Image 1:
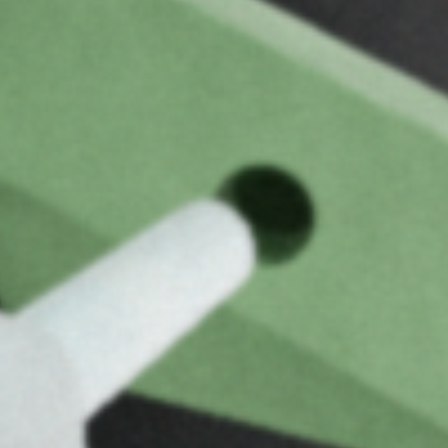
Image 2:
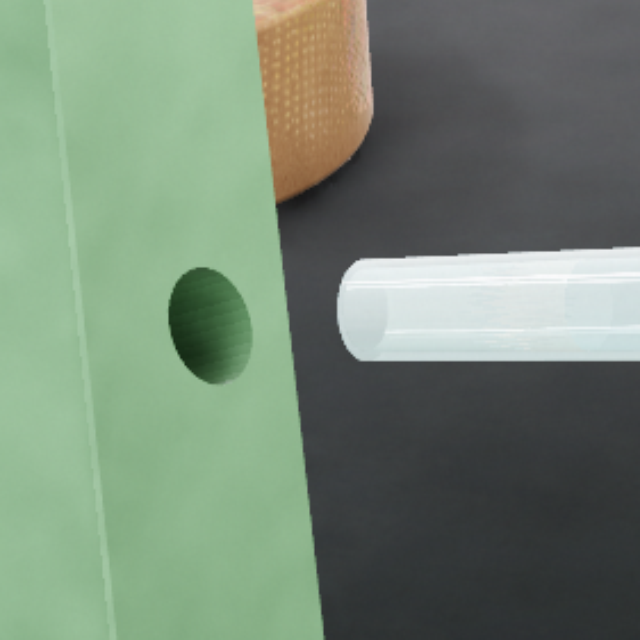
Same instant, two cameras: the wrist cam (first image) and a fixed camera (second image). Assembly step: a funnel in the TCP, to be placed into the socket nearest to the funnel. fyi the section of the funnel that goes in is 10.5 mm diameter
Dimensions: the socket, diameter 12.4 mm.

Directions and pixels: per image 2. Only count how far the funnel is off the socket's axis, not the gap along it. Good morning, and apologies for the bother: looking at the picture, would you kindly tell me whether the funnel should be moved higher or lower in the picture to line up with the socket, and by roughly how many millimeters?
Higher, by 2.6 mm
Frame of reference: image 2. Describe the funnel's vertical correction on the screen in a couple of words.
Move it up
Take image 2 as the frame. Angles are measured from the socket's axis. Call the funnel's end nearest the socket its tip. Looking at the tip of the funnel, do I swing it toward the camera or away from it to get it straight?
Away
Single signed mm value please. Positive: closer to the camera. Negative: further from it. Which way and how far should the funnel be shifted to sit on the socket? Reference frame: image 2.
-1.4
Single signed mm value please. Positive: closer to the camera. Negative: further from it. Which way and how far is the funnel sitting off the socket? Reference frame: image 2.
1.4
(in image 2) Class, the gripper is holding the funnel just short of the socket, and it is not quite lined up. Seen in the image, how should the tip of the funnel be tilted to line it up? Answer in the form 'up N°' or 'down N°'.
down 12°
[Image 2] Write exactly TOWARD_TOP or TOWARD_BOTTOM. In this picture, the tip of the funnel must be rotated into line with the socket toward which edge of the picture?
TOWARD_BOTTOM
